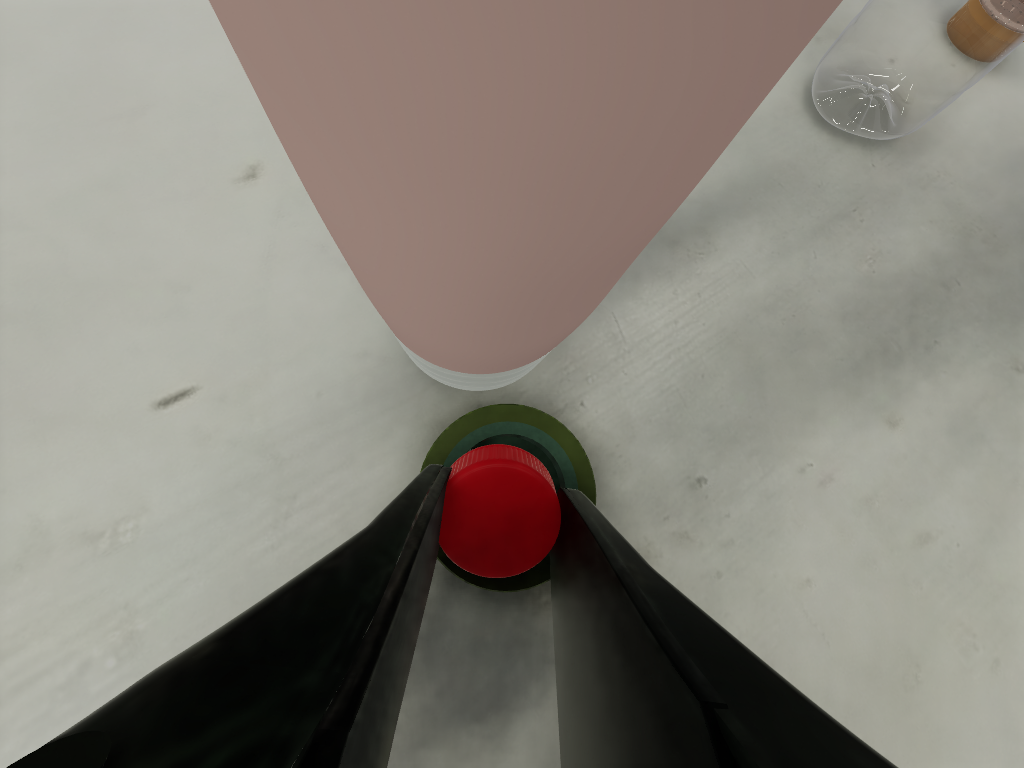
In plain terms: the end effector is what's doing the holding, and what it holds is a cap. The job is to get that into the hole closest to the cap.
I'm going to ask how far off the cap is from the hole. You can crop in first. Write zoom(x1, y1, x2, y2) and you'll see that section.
zoom(380, 380, 650, 650)
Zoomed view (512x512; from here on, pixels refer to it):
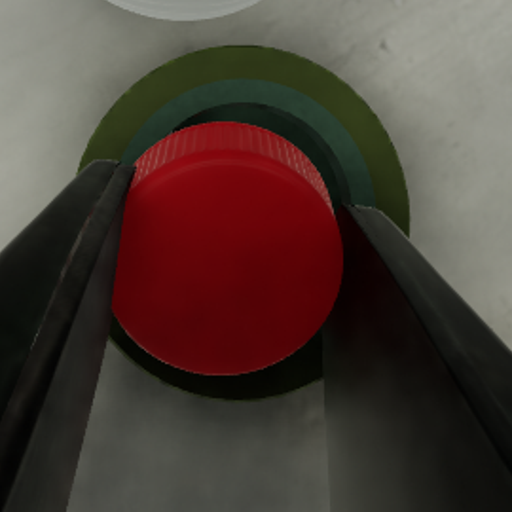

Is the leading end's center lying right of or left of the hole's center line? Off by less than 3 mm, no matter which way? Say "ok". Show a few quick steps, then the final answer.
Leading end at (223, 227), hole at (244, 212)
Gap along the axis ≈ 9.4 mm
Pushed straight in, it lands at (218, 224)
Its miss has a component of 26.2 px left
Scale that way ≈ 6.4 px/mm
Offset = 26.2 / 6.4 = 4.1 mm
Answer: Left

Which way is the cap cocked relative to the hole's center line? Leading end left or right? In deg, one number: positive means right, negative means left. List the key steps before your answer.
Leading end at (223, 227)
10 mm back along its center line: (223, 264)
If it were straight, that would be at (229, 232)
The difference has a component of 4.7 px left
At about 7.79 px/mm, that's 4.7 / 7.79 = 0.6 mm
Its back end leans asin(0.6 / 10) = 3° that way, so its leading end points right
Answer: 3

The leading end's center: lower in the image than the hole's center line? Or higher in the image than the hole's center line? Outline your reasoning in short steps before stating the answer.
Leading end at (223, 227), hole at (244, 212)
Gap along the axis ≈ 9.4 mm
Pushed straight in, it lands at (218, 224)
Its miss has a component of 11.1 px down in the image
Scale that way ≈ 6.7 px/mm
Offset = 11.1 / 6.7 = 1.7 mm
Answer: Lower

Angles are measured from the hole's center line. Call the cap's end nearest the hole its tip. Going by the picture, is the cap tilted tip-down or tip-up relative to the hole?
tip-up

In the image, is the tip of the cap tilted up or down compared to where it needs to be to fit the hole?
up

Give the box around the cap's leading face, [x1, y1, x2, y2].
[112, 121, 332, 328]

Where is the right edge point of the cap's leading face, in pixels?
(332, 229)

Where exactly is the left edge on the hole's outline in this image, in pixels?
(133, 213)

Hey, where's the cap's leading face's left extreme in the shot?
(111, 225)

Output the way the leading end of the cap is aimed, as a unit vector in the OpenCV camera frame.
[-0.04, -0.15, 0.99]

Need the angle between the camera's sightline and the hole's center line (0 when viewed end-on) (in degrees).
6
